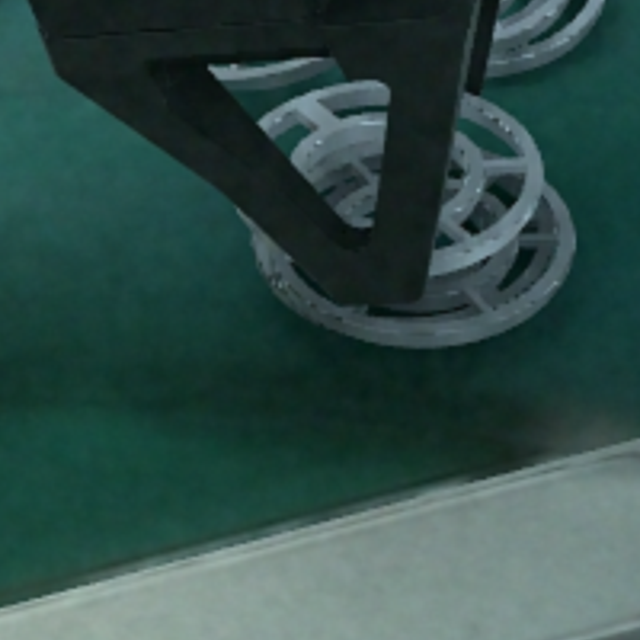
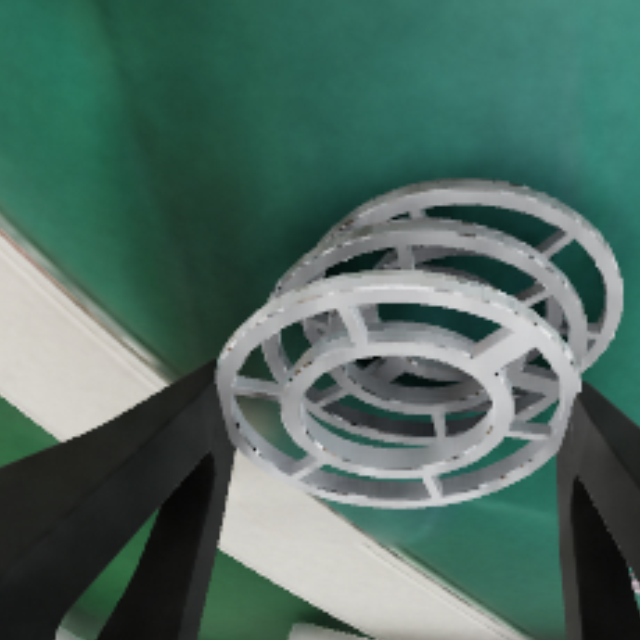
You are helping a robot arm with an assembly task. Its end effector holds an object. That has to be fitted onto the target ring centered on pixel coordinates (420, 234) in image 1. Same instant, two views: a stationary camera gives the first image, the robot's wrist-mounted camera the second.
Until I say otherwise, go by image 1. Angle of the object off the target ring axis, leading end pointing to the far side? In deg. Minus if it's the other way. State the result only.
-1
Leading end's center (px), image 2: (397, 394)
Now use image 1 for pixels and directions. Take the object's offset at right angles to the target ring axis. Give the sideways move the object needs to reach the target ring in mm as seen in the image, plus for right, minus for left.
+6 mm
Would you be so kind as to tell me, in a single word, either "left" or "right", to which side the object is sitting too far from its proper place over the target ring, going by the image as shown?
left
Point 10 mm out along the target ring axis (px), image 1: (420, 188)
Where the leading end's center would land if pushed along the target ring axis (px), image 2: (399, 332)
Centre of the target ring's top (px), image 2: (424, 354)
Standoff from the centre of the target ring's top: 12 mm
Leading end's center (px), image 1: (385, 190)
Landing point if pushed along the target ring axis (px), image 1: (385, 245)
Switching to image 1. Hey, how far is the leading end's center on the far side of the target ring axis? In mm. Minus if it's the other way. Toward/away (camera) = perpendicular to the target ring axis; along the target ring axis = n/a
-3
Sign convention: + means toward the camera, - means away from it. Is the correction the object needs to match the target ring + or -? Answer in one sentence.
The correction is -.
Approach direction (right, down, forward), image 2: [0.01, -0.63, 0.78]
